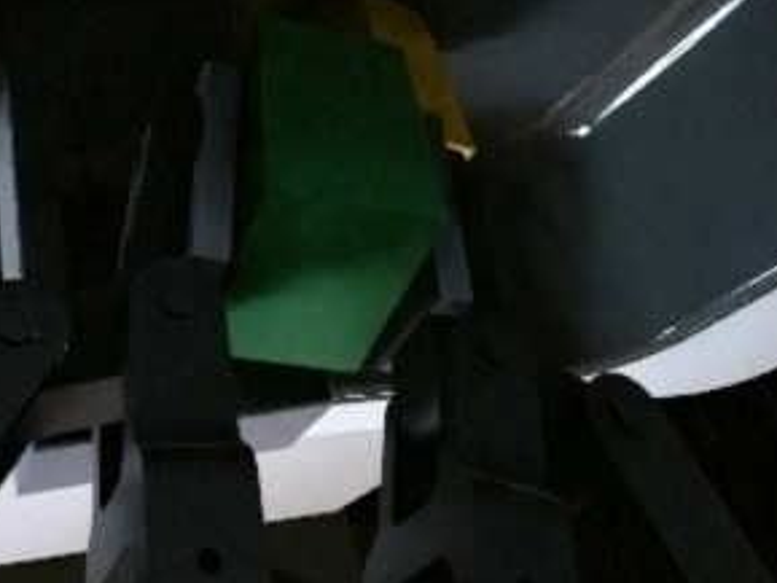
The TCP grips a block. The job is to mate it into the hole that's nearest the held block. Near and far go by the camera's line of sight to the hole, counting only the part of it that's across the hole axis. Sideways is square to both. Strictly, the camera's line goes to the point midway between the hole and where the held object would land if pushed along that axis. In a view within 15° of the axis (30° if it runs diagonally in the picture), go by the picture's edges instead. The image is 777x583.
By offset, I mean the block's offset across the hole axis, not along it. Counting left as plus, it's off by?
-19 mm

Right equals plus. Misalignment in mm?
19 mm

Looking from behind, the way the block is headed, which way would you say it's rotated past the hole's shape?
Clockwise.

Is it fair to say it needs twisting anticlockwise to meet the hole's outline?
Yes

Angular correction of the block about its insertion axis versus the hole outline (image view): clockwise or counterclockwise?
counterclockwise

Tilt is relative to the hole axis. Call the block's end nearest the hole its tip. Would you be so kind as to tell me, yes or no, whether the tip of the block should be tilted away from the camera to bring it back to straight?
Yes

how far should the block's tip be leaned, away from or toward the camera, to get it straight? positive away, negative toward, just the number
+11.3°

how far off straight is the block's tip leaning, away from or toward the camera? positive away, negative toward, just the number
-11.3°
